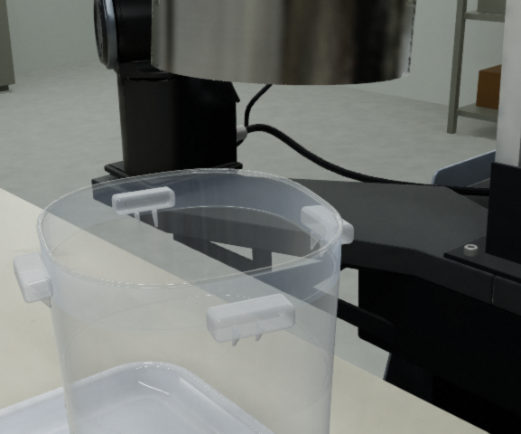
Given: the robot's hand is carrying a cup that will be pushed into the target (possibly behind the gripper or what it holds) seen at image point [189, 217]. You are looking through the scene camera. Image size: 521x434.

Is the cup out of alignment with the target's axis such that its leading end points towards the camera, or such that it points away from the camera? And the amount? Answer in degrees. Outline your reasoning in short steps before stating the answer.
If it were straight, the cup would be seen about 80° from end-on
It's seen about 82° from end-on
Its upper end leans 82 - 80 = 2° away from the camera, so its leading end points towards the camera
Final answer: 2 degrees towards
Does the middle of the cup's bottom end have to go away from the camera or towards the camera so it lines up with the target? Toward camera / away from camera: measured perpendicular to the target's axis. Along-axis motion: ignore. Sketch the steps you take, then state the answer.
Leading end at (278, 64), target at (189, 217)
Gap along the axis ≈ 33.7 mm
Pushed straight in, it lands at (277, 181)
Its miss has a component of 33.9 px away from the camera
Scale that way ≈ 1.24 px/mm
Offset = 33.9 / 1.24 = 27.3 mm
Final answer: Towards
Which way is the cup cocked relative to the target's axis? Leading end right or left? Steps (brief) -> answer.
Leading end at (278, 64)
10 mm back along its center line: (280, 27)
If it were straight, that would be at (278, 27)
The difference has a component of 2.0 px right
At about 3.75 px/mm, that's 2.0 / 3.75 = 0.5 mm
Its upper end leans asin(0.5 / 10) = 3° that way, so its leading end points left
Final answer: Left
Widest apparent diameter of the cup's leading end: 258 px
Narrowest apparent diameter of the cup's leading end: 35 px
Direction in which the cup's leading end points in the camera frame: [-0.02, 0.95, 0.31]
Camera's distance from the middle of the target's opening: 20.9 cm
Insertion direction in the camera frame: [0.04, 0.93, 0.36]
